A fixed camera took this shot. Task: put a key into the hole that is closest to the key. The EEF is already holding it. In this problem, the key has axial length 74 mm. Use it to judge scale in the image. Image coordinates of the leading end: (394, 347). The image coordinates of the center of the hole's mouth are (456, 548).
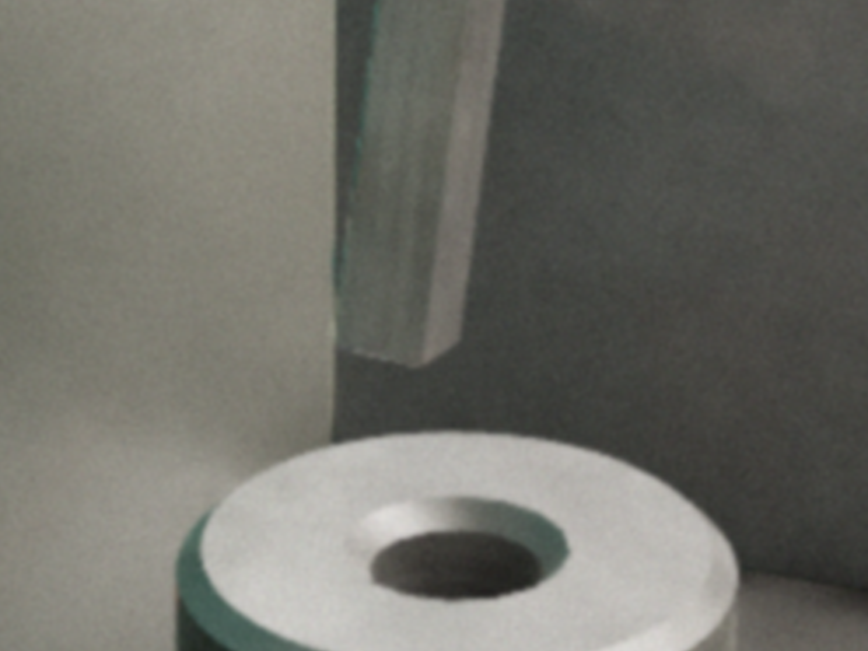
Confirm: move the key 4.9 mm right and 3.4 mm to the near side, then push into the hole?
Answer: No. Swing the key's upper end 7 degrees left and 9 degrees to the near side, pivoting on its leading end. Then make that move, and slide it straight in.
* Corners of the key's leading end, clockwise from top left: (328, 348), (366, 324), (460, 347), (424, 371)
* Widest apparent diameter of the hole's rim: 211 px
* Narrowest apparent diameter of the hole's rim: 97 px
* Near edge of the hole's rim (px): (456, 597)
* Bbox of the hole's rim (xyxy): [351, 499, 562, 597]
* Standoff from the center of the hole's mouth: 15.7 mm
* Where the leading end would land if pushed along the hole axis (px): (393, 527)
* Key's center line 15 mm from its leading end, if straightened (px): (396, 173)
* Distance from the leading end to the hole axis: 6.0 mm
